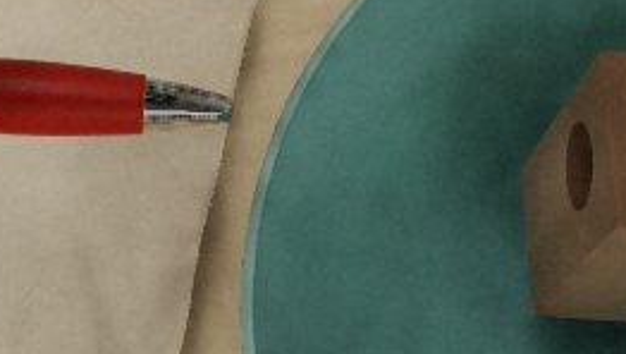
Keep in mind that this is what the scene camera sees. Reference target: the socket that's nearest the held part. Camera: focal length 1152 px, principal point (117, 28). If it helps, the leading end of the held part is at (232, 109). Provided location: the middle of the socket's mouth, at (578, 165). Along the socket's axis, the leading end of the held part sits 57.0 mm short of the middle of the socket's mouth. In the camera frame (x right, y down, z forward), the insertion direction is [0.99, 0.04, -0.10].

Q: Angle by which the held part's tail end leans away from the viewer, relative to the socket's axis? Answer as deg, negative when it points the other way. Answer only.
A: -2
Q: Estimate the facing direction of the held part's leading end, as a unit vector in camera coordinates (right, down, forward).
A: [1.00, 0.05, -0.07]
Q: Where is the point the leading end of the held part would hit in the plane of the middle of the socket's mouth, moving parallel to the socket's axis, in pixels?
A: (579, 127)
